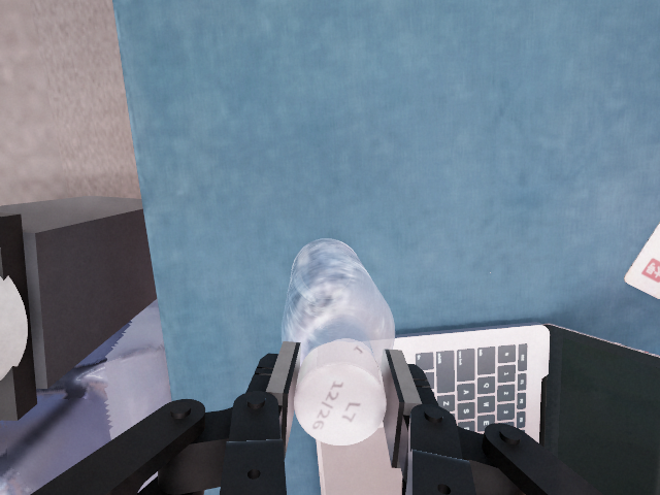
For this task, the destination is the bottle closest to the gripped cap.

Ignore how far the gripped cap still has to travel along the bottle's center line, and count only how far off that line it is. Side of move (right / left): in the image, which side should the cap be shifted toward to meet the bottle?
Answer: Right
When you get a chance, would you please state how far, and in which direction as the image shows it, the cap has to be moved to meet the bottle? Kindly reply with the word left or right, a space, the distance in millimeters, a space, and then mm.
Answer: right 2.8 mm
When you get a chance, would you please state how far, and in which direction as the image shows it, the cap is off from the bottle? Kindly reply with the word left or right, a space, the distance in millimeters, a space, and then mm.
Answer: left 2.8 mm
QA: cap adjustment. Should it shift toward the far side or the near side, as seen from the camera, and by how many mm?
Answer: Far side, 1.2 mm
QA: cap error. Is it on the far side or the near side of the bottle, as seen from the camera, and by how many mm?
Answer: Near side, 1.2 mm
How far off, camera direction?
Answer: 1.2 mm too close to the camera.
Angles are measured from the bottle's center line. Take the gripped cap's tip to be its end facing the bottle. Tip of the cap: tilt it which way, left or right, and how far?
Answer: 4.2° to the left
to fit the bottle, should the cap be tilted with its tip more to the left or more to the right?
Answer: left
